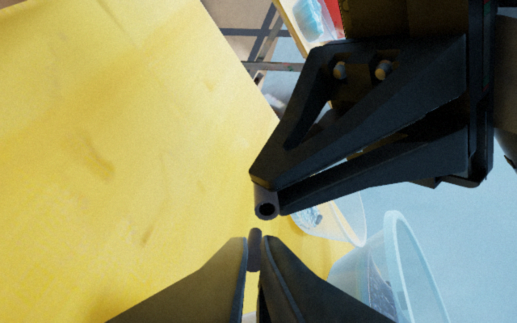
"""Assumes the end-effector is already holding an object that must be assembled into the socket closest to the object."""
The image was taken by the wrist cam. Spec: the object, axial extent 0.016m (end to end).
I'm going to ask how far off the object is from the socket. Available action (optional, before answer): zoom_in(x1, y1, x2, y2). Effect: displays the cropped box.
zoom_in(220, 190, 320, 290)
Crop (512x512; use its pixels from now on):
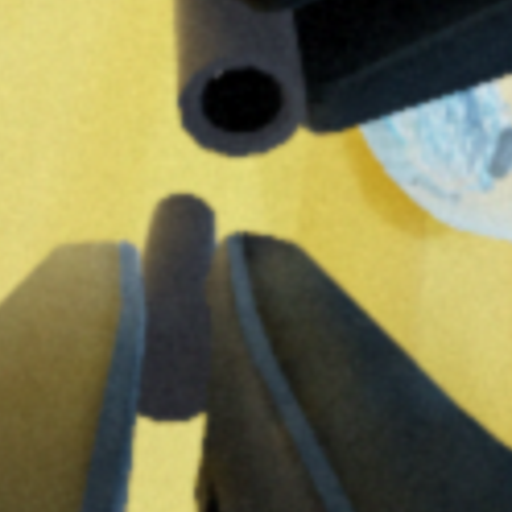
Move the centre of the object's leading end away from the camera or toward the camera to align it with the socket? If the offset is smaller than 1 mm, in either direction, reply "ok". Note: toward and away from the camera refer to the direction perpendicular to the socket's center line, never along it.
toward
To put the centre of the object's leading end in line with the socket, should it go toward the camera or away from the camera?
toward
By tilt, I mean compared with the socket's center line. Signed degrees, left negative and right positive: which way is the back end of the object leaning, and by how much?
-3.6°
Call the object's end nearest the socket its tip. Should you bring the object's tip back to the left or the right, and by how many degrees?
The left, 3.6°
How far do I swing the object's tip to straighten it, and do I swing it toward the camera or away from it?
8.6°, toward the camera
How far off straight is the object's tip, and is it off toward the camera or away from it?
8.6°, away from the camera
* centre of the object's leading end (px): (183, 222)
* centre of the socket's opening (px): (242, 106)
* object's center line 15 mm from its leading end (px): (169, 366)
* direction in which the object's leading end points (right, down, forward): [0.05, -0.35, 0.94]
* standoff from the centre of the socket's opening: 1.4 mm
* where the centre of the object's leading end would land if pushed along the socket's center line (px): (182, 207)
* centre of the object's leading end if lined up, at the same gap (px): (243, 120)
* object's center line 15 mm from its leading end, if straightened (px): (186, 395)
